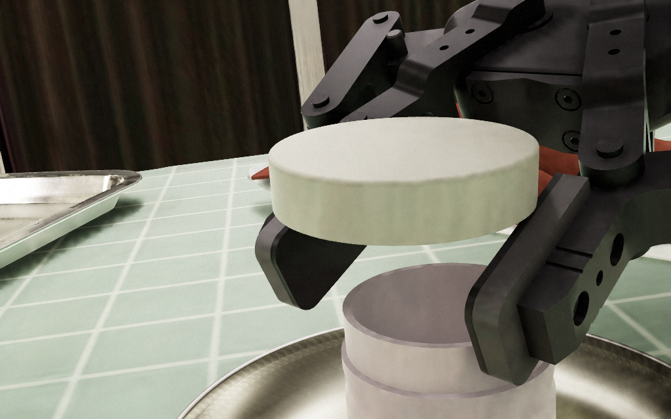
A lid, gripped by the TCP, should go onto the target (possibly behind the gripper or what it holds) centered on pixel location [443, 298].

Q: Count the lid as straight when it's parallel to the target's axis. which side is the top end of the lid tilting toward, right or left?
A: right
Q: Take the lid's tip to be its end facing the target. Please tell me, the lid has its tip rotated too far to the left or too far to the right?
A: Too far to the left.
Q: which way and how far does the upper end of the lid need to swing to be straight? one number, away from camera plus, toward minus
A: +2°
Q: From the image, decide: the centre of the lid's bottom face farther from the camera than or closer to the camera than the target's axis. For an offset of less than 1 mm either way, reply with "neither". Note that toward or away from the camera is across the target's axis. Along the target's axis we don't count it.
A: closer
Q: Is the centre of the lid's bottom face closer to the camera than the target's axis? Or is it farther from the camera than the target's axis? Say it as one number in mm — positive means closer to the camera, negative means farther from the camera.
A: 8
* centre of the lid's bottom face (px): [402, 198]
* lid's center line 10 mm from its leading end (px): [401, 150]
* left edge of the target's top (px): [341, 304]
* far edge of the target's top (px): [438, 261]
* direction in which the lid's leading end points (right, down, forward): [0.06, 0.95, 0.32]
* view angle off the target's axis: 66°
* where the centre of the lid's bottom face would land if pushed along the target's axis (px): [411, 315]
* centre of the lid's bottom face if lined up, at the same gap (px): [436, 185]
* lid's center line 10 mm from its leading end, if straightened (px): [398, 150]
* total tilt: 3°
